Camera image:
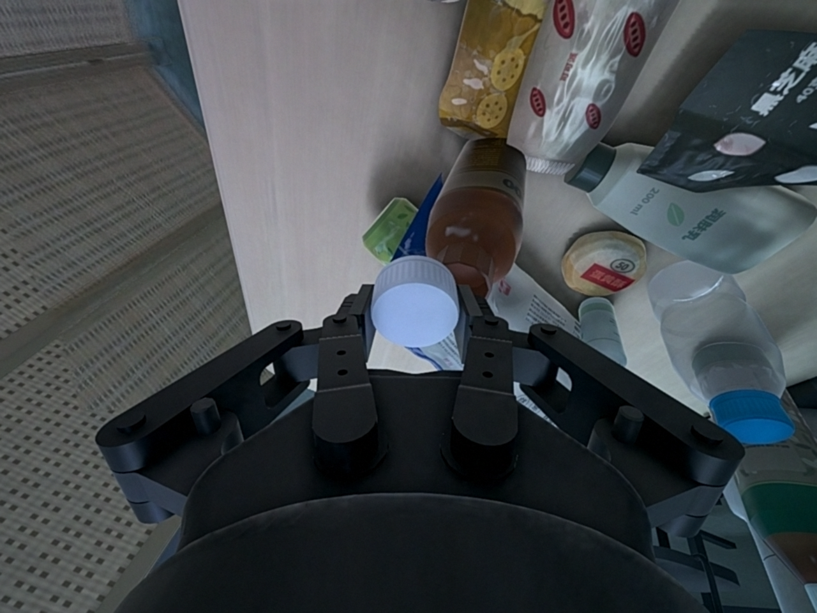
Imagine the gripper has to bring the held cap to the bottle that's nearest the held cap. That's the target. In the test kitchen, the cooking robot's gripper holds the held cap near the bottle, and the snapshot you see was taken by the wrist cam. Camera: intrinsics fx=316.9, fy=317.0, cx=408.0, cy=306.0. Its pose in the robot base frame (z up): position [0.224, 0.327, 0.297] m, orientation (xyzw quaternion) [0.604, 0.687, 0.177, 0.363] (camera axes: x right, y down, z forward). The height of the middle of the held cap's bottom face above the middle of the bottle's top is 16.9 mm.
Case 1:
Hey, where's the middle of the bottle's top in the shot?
[459, 287]
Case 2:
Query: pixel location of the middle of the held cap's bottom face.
[415, 289]
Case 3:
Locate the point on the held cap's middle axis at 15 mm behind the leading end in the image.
[414, 309]
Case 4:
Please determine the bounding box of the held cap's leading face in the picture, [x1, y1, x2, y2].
[374, 254, 455, 318]
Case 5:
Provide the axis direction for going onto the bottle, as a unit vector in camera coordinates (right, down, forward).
[0.29, -0.68, 0.67]
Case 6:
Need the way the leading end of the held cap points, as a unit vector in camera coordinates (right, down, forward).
[0.02, -0.64, 0.77]
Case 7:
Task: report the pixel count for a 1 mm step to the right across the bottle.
1.9
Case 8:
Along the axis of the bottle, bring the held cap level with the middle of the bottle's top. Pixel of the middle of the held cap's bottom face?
[423, 267]
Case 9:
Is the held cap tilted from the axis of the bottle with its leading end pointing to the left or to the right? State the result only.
Left
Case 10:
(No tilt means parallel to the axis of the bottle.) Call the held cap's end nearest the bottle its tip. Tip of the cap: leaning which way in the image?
Left
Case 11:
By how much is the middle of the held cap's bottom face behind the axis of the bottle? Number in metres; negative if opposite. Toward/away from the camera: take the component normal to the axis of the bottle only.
-0.005
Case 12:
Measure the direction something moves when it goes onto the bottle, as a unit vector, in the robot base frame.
[0.00, 0.00, -1.00]
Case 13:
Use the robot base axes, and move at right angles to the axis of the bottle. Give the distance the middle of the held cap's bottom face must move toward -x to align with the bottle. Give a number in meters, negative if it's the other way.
-0.008
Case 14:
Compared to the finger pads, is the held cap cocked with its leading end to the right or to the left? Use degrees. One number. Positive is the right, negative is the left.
-0.2
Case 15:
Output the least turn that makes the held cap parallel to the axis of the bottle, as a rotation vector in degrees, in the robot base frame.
[15, 6, 0]
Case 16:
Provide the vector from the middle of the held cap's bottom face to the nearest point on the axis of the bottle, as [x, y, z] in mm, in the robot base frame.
[8.2, 19.3, 0.0]
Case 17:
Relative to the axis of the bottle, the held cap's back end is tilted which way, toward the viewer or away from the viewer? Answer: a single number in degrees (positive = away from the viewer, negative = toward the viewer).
-8.6
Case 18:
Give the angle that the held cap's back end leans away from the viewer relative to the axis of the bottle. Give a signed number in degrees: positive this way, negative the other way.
-8.6
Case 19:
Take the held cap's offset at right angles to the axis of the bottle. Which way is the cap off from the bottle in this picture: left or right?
left
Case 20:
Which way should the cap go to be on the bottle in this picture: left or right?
right
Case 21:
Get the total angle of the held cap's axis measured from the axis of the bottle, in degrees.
16.4
